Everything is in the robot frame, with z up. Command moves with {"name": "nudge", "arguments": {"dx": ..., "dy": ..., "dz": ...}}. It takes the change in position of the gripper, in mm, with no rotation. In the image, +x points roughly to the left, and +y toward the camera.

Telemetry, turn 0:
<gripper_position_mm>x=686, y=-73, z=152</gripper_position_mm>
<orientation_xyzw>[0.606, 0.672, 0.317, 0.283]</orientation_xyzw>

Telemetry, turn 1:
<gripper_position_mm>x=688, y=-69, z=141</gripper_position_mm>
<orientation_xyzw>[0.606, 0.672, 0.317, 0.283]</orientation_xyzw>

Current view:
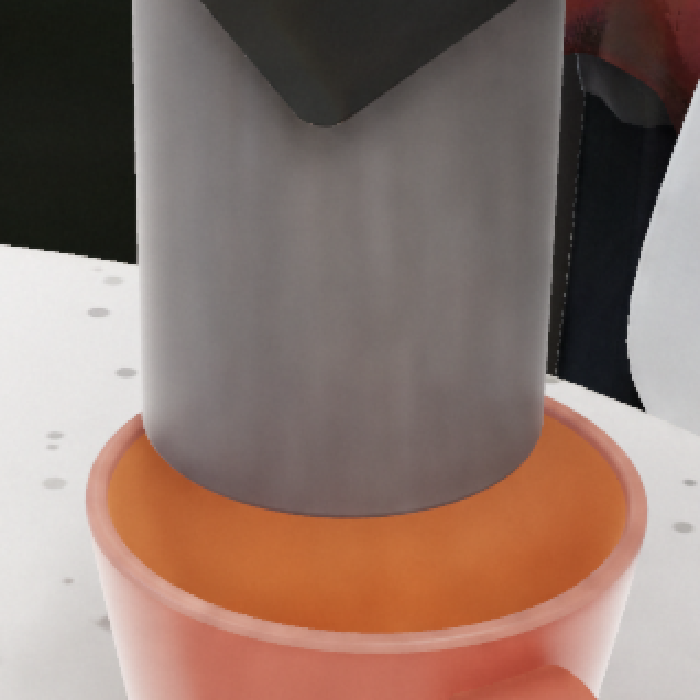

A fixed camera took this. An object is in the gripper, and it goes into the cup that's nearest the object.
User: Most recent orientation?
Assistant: [0.606, 0.672, 0.317, 0.283]

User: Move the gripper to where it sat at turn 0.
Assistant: {"name": "nudge", "arguments": {"dx": -2, "dy": -4, "dz": 11}}

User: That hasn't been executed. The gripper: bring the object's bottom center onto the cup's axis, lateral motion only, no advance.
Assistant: {"name": "nudge", "arguments": {"dx": -4, "dy": 13, "dz": 0}}

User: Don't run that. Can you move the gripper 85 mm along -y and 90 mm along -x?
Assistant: {"name": "nudge", "arguments": {"dx": -90, "dy": -85, "dz": 0}}
